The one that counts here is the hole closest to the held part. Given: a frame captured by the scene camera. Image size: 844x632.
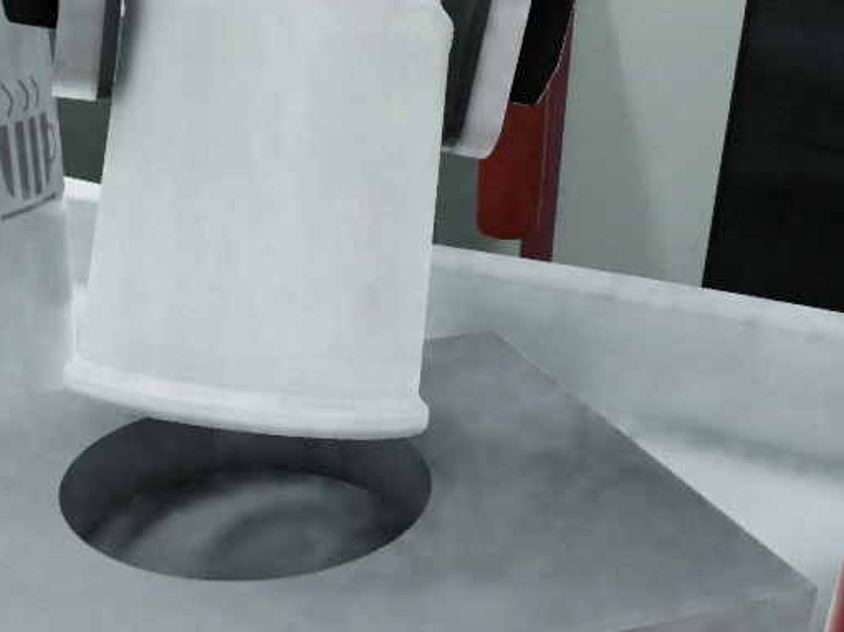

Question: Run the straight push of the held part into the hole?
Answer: Not yet. Swing the held part's upper end 9 degrees left and 18 degrees towards the camera, pivoting on its leading end. Then guide it straight in.
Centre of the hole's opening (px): (246, 478)
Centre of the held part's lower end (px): (246, 406)
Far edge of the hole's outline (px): (243, 400)
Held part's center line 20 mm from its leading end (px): (264, 245)
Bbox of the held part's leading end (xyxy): [62, 378, 426, 440]
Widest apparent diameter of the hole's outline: 372 px
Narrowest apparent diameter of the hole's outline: 181 px
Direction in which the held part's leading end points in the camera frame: [-0.12, 0.98, 0.17]
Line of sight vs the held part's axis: 83 degrees
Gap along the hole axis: 10.7 mm
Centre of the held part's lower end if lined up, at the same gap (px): (243, 403)
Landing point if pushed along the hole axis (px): (249, 480)
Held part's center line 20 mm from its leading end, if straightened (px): (240, 252)
